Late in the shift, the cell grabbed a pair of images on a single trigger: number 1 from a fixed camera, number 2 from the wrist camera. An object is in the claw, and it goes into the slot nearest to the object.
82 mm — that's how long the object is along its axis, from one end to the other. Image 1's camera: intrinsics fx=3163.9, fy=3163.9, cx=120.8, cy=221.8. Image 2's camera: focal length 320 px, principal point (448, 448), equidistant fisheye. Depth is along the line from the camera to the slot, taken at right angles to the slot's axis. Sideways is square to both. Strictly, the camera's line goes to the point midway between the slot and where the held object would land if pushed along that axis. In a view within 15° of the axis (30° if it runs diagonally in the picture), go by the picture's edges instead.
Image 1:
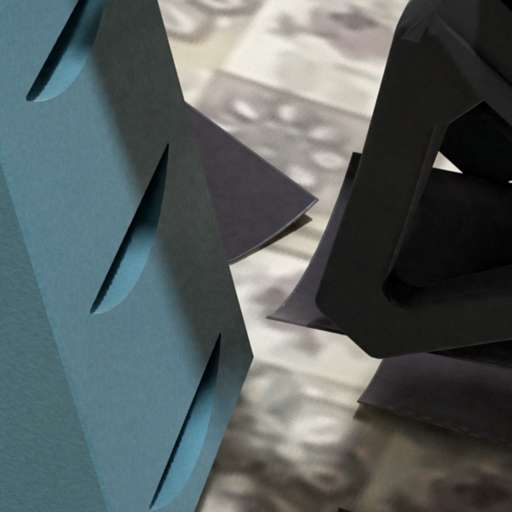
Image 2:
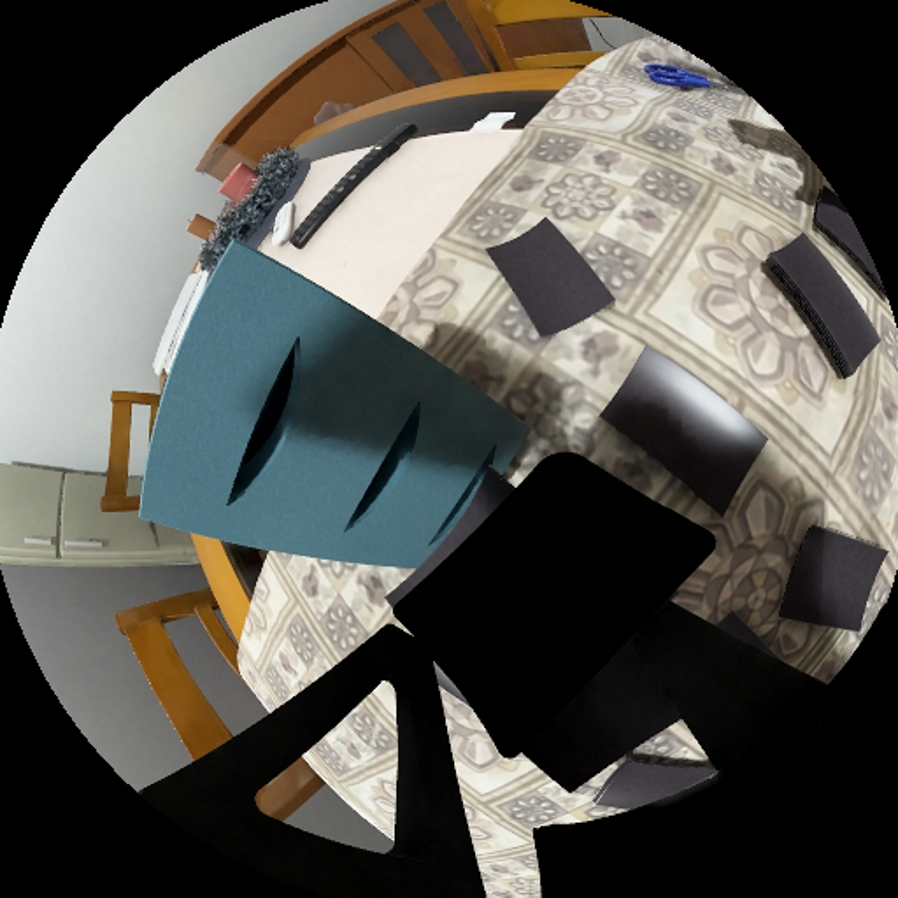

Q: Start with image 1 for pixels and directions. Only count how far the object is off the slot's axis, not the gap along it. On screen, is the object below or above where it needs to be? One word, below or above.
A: below
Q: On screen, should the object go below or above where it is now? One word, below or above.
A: above
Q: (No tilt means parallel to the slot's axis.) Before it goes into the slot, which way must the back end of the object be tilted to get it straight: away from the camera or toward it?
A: The back end must be tilted 3.9° toward the camera.
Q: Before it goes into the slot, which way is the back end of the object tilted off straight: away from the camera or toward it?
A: The back end is tilted 3.9° away from the camera.
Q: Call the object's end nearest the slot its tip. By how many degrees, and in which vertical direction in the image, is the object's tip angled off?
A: 14.5° up
